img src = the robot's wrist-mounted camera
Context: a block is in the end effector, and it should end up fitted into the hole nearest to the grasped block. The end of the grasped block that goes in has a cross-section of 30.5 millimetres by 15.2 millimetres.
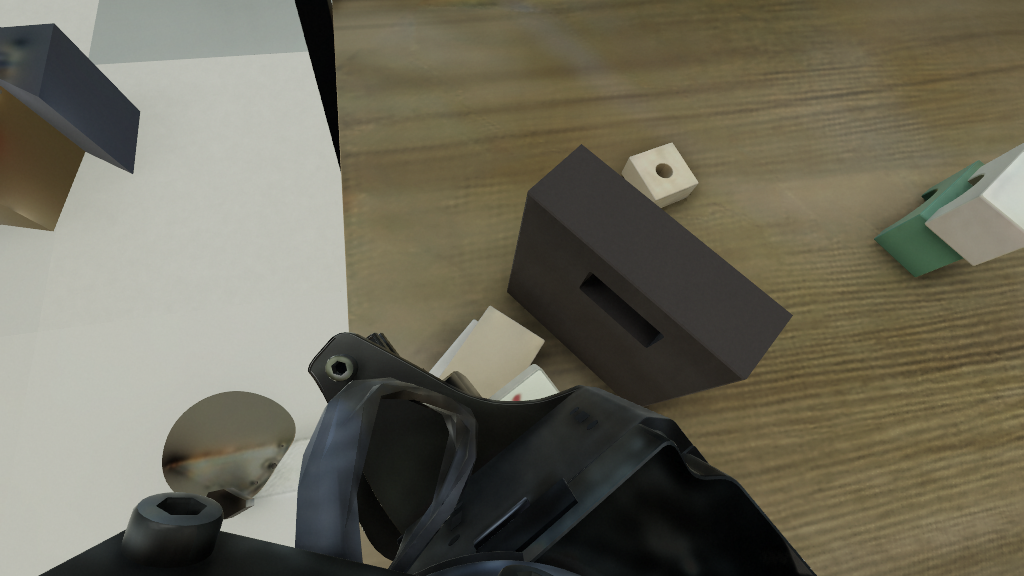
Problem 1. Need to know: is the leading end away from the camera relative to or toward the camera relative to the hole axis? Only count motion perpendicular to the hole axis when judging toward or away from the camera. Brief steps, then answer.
Leading end at [565, 398], hole at [619, 310]
Gap along the axis ≈ 34.4 mm
Pushed straight in, it lands at [629, 326]
Its miss has a component of 5.7 px away from the camera
Scale that way ≈ 1.21 px/mm
Offset = 5.7 / 1.21 = 4.7 mm
Answer: Away

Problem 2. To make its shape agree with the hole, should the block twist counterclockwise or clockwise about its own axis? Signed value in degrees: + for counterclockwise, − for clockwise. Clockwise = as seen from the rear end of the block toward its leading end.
11

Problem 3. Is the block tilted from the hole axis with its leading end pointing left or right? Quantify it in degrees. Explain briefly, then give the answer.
Leading end at [565, 398]
10 mm back along its center line: [542, 418]
If it were straight, that would be at [545, 421]
The difference has a component of 3.9 px left
At about 3.18 px/mm, that's 3.9 / 3.18 = 1.2 mm
Its rear end leans asin(1.2 / 10) = 7° that way, so its leading end points right
Answer: Right, 7°

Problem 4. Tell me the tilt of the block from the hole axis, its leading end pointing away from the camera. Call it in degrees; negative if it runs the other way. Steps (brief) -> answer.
If it were straight, the block would be seen about 78° from end-on
It's seen about 88° from end-on
Its rear end leans 88 - 78 = 10° away from the camera, so its leading end points toward the camera
Answer: -10

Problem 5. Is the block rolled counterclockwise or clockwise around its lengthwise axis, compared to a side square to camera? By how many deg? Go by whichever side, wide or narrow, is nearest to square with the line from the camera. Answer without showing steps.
Clockwise, 14°
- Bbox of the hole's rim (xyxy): [578, 270, 665, 348]
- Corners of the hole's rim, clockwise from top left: [589, 270], [665, 336], [646, 348], [578, 288]
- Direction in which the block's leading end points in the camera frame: [0.77, -0.63, 0.10]
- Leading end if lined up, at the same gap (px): [553, 382]
